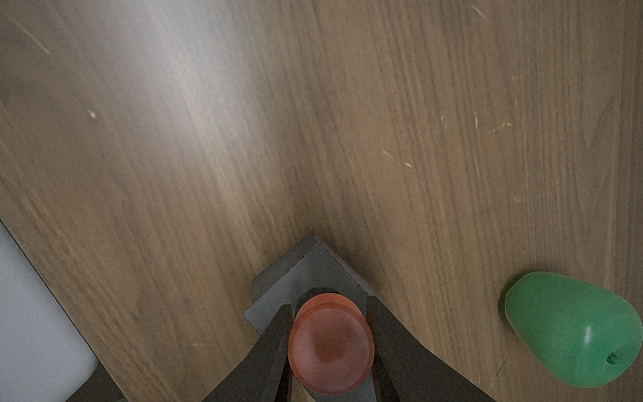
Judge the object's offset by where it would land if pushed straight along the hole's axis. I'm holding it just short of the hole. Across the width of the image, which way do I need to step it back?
To the left.
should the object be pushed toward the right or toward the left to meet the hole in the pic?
toward the left
